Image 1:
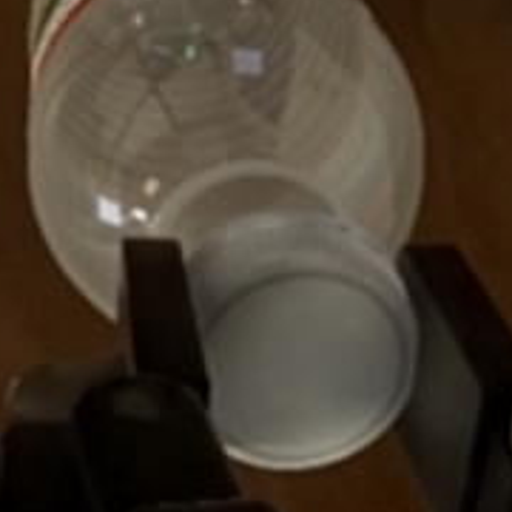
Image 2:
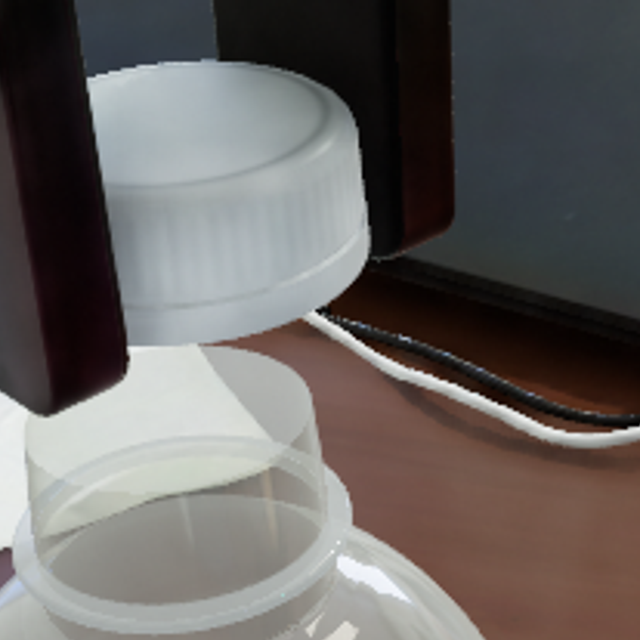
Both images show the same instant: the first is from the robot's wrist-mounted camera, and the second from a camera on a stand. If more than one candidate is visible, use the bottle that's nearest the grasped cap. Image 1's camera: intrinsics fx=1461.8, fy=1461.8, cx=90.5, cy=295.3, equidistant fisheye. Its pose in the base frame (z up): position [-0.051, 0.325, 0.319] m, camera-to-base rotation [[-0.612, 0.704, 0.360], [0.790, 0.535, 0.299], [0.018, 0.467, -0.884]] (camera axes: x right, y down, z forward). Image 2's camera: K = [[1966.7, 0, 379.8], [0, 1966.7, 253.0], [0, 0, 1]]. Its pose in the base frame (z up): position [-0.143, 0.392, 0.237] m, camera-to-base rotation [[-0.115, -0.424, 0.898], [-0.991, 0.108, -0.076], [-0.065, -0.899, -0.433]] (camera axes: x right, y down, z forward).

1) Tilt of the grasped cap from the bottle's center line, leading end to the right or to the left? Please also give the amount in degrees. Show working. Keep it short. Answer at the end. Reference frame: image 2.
Leading end at [188, 258]
10 mm back along its center line: [175, 142]
If it were straight, that would be at [174, 141]
The difference has a component of 1.0 px to the right
At about 13.08 px/mm, that's 1.0 / 13.08 = 0.1 mm
Its back end leans asin(0.1 / 10) = 1° that way, so its leading end points to the left
Final answer: 1 degree left

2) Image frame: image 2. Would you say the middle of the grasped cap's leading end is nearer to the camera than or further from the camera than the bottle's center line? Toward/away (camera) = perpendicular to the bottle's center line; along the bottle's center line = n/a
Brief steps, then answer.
Image 2: leading end at [188, 258], bottle at [168, 414]
Image 1: leading end at [285, 320], bottle at [263, 298]
Let g be the gap along the axis, d the offset away from image 2's camera, and s the offset to the right in image 2
s ≈ 3.2 mm
In image 2 it looks 12.0 mm out along the axis: 0.87 g + 0.49 d - 0.01 s = 12.0
In image 1 it looks 1.9 mm across the axis (right is positive): -0.79 d - 0.62 s = 1.9
Solving: g = 16.6 mm, d = -4.9 mm
Final answer: Nearer
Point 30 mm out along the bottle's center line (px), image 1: [295, 424]
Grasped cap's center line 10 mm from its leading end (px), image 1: [298, 361]
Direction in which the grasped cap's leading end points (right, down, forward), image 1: [-0.03, -0.45, 0.89]
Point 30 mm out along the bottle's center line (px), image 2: [125, 83]
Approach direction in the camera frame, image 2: [0.07, 0.90, 0.43]
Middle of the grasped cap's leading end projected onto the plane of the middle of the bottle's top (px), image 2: [209, 438]
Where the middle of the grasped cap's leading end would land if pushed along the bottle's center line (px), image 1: [268, 257]
